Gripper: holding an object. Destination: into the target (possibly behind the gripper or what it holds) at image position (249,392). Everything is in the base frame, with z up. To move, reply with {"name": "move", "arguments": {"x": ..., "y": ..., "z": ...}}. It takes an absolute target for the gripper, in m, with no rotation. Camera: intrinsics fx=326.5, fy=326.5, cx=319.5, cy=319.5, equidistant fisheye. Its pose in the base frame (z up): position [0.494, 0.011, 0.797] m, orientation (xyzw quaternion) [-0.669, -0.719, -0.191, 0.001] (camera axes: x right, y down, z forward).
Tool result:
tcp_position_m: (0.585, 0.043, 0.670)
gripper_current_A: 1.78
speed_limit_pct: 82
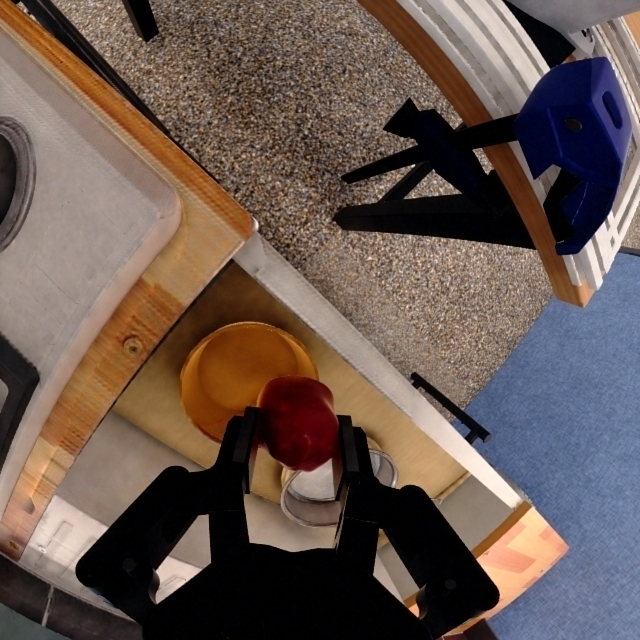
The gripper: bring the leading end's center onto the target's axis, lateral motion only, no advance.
{"name": "move", "arguments": {"x": 0.586, "y": 0.020, "z": 0.670}}
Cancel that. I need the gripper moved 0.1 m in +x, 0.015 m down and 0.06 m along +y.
{"name": "move", "arguments": {"x": 0.685, "y": 0.103, "z": 0.655}}
